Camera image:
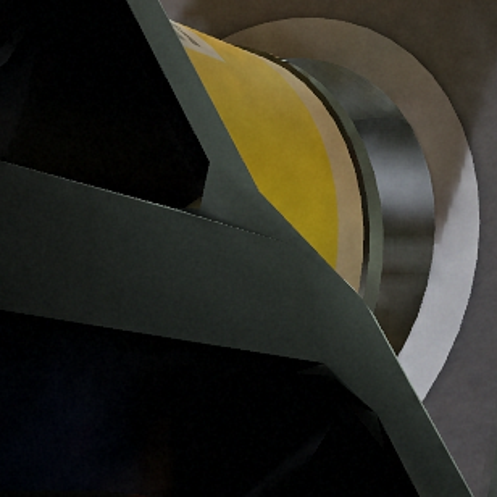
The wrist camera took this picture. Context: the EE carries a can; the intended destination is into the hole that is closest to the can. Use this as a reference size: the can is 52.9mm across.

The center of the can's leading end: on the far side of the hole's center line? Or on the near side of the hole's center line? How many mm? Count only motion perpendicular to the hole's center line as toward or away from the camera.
Far side, 0.1 mm

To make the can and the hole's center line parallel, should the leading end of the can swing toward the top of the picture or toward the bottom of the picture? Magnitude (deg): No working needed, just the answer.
Down, 7°

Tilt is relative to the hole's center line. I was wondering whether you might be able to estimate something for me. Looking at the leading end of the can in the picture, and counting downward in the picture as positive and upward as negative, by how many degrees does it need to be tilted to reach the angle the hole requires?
+7°

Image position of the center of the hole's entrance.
(249, 253)

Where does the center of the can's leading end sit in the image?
(200, 258)

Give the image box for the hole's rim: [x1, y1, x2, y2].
[91, 58, 434, 465]

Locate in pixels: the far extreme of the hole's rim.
(114, 196)

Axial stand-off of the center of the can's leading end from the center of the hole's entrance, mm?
8.2 mm

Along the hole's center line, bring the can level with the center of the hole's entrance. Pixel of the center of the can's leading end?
(240, 275)
